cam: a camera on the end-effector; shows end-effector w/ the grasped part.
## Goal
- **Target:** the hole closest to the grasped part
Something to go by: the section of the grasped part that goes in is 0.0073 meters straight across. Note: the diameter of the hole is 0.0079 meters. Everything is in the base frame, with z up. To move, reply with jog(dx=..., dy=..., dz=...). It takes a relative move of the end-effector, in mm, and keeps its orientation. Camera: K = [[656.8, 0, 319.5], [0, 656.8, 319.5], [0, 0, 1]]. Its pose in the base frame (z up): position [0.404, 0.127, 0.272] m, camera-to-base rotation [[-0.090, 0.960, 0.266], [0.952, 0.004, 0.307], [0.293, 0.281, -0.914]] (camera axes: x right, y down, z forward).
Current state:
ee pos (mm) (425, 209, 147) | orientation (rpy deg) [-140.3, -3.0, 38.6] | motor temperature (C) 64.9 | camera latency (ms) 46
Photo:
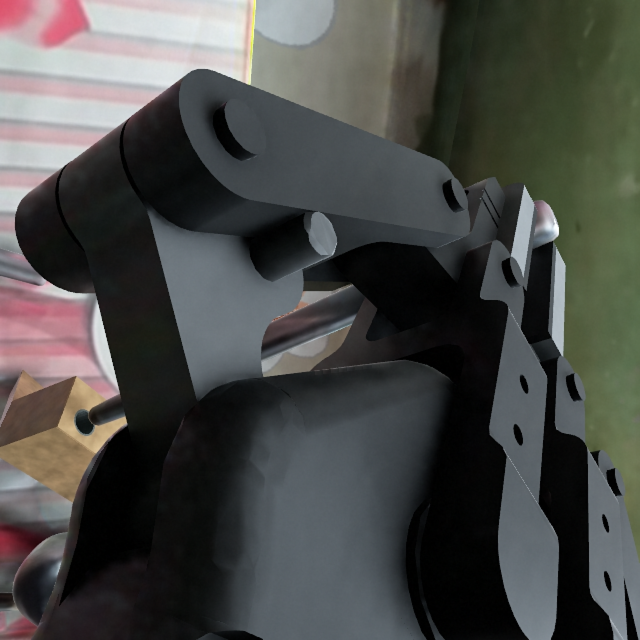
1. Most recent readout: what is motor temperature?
64.9 C
